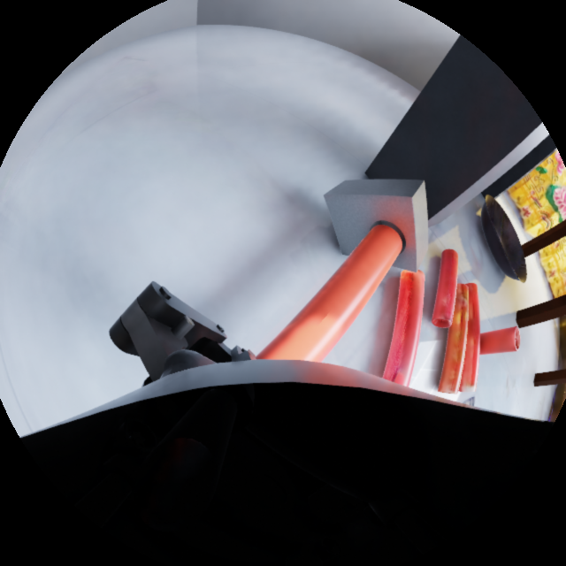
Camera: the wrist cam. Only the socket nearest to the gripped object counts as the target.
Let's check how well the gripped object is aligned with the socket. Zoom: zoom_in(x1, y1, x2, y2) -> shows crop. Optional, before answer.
zoom_in(270, 150, 440, 320)
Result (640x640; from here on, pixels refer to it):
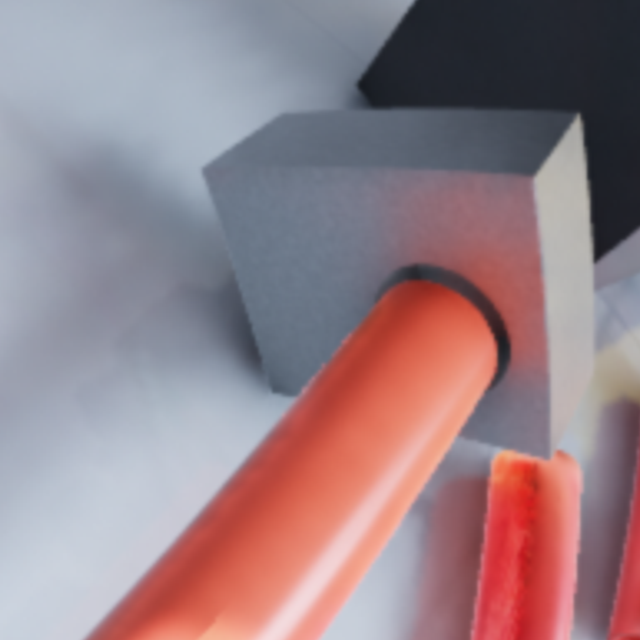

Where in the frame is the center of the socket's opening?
(440, 332)

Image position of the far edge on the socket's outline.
(408, 375)

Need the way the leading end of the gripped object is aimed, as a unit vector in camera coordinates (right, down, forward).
[0.68, -0.65, 0.33]

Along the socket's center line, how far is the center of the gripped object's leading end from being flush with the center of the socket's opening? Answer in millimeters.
0.5 mm

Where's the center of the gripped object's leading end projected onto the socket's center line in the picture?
(439, 333)

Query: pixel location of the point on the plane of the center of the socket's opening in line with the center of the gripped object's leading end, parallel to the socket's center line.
(437, 337)

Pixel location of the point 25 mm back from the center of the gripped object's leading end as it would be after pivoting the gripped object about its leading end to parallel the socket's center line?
(398, 388)

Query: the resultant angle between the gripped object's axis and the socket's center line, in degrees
1
